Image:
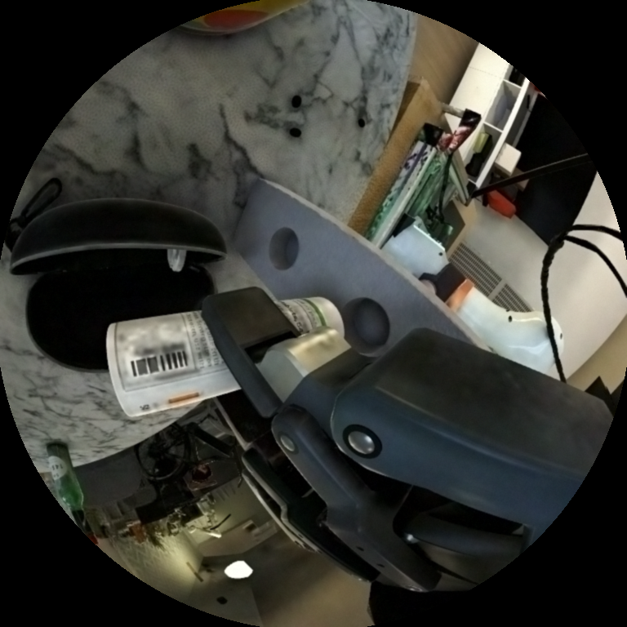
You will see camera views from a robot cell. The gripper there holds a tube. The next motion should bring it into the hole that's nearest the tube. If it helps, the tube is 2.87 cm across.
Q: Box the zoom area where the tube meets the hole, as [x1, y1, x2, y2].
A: [60, 30, 450, 420]
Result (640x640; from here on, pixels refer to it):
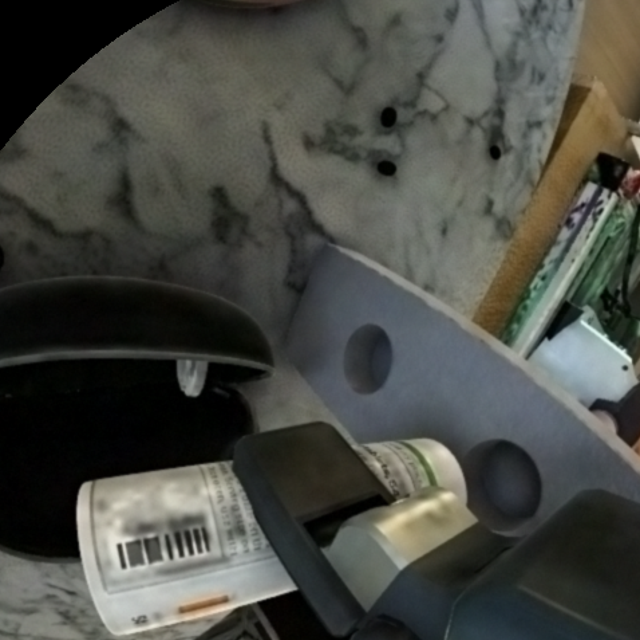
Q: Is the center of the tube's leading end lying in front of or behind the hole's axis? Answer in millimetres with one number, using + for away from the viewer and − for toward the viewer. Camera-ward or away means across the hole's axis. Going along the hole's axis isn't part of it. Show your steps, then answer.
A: Leading end at [427, 489], hole at [497, 486]
Gap along the axis ≈ 22.7 mm
Pushed straight in, it lands at [470, 477]
Its miss has a component of 23.0 px away from the viewer
Scale that way ≈ 2.66 px/mm
Offset = 23.0 / 2.66 = 8.6 mm
Final answer: 8.6
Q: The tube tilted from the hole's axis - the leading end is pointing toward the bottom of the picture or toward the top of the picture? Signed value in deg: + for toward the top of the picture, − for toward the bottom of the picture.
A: -3
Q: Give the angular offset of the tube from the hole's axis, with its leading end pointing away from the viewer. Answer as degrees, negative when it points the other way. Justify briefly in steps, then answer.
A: Leading end at [427, 489]
50 mm back along its center line: [249, 529]
If it were straight, that would be at [260, 536]
The difference has a component of 11.4 px away from the viewer
At about 1.85 px/mm, that's 11.4 / 1.85 = 6.2 mm
Its tail end leans asin(6.2 / 50) = 7° that way, so its leading end points toward the viewer
Final answer: -7
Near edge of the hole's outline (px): [538, 472]
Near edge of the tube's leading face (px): [463, 476]
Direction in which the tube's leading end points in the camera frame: [0.74, -0.12, 0.67]
